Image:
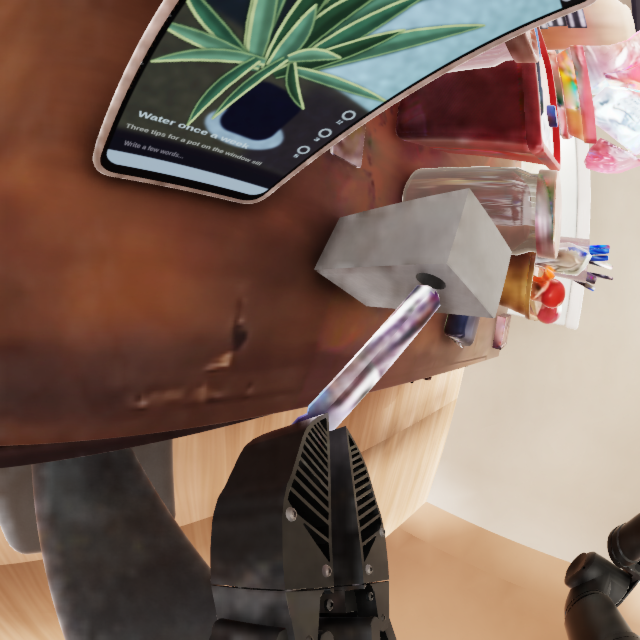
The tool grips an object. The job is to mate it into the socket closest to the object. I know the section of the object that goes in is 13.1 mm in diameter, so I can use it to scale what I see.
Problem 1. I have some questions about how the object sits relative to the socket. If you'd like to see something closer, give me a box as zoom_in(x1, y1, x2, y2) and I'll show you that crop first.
zoom_in(320, 260, 500, 440)
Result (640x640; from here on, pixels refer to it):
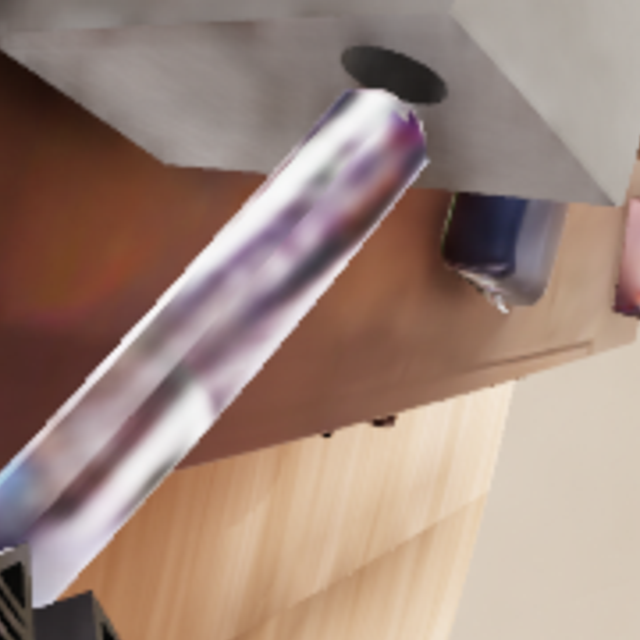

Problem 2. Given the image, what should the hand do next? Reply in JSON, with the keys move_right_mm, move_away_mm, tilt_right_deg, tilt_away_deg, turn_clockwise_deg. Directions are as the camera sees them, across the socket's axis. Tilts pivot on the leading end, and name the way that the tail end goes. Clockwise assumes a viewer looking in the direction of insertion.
{"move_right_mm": -1.8, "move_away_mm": -0.2, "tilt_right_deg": 18, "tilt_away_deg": 1, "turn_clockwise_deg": 0}
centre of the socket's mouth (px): [393, 76]
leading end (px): [396, 113]
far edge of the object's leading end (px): [389, 129]
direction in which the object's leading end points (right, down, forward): [0.67, -0.73, 0.10]
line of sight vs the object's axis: 68°
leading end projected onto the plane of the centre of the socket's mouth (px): [407, 81]
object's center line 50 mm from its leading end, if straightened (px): [236, 515]
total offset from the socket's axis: 0.2 cm
